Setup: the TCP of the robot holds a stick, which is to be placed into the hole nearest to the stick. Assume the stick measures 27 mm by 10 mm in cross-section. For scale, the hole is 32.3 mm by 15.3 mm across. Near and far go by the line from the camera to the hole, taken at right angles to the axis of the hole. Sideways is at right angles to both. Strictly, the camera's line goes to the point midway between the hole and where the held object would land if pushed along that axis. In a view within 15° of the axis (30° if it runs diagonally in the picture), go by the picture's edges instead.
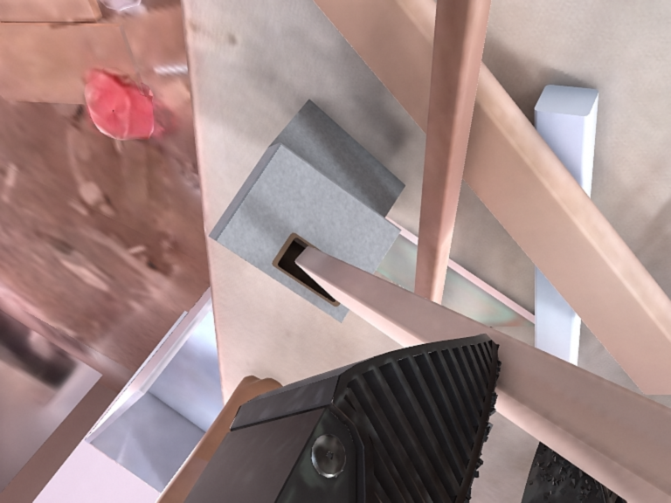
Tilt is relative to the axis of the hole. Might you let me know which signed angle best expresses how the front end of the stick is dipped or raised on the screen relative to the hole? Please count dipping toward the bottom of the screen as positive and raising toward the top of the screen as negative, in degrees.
-1.7°
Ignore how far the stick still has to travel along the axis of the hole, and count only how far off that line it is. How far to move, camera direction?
3.4 mm toward the camera.
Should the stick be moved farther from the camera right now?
No
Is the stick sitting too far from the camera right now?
Yes
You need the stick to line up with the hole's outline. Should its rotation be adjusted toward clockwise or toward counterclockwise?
It should be adjusted toward counterclockwise.
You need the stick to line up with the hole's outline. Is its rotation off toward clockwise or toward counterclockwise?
It's off toward clockwise.
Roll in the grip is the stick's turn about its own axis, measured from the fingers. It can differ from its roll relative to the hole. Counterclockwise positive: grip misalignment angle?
+1.8°
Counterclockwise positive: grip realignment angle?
-1.8°
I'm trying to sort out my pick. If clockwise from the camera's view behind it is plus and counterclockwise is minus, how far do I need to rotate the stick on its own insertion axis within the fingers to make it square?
1.8°
